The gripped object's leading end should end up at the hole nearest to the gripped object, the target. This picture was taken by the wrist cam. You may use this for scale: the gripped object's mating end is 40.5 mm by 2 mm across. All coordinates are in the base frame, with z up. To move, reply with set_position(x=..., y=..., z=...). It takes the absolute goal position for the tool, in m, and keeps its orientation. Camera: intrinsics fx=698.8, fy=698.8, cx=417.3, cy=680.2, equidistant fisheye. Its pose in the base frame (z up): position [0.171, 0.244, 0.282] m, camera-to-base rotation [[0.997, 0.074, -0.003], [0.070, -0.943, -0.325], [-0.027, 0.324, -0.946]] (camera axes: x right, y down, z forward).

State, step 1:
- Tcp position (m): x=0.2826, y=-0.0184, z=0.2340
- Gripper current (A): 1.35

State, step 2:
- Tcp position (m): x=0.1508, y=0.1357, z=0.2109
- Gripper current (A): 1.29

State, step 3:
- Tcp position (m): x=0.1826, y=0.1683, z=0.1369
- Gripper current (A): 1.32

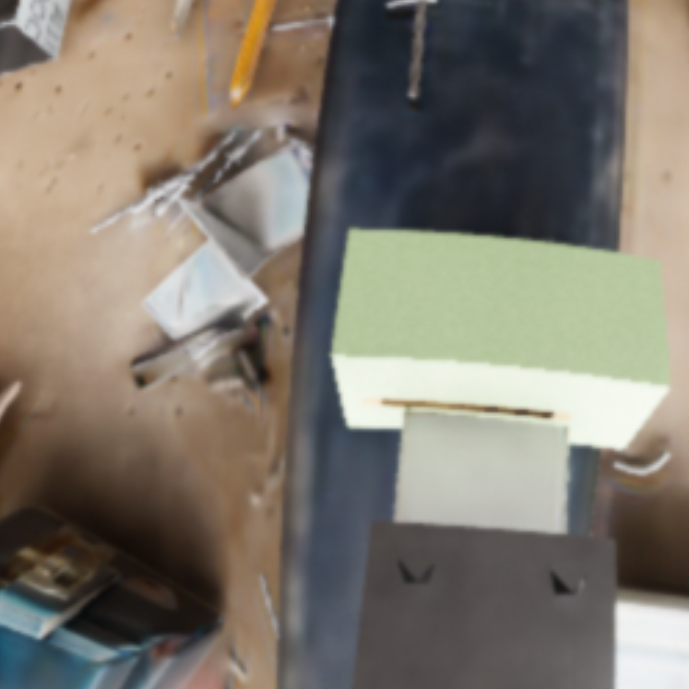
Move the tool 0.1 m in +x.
set_position(x=0.2826, y=0.1683, z=0.1369)
